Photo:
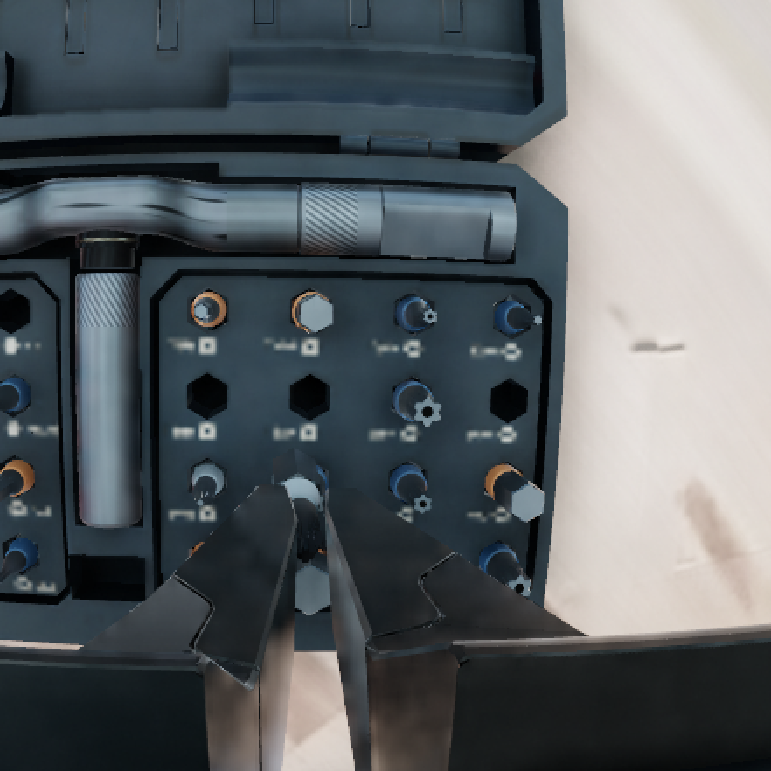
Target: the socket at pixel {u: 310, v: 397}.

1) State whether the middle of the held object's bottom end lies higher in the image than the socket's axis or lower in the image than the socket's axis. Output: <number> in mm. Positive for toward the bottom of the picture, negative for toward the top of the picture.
7.9
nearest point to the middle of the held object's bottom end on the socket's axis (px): x=317, y=416
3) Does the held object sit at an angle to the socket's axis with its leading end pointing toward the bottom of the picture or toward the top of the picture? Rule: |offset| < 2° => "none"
up
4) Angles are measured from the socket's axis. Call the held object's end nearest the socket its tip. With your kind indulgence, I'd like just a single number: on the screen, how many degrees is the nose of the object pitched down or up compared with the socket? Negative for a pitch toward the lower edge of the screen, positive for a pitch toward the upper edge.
+11.8°
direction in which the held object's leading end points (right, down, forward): [-0.03, -0.36, 0.93]
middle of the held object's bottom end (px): x=293, y=468
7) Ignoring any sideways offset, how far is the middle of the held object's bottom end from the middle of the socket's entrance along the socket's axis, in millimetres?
Can't tell exactly when looking along the axis: probably 15 to 30 mm. A side view would settle it.
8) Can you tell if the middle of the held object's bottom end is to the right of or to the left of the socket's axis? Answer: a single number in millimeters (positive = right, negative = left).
-3.5
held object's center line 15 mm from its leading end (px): x=299, y=515
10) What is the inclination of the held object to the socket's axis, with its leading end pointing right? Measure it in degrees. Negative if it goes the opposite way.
-2.1
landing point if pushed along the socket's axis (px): x=289, y=442
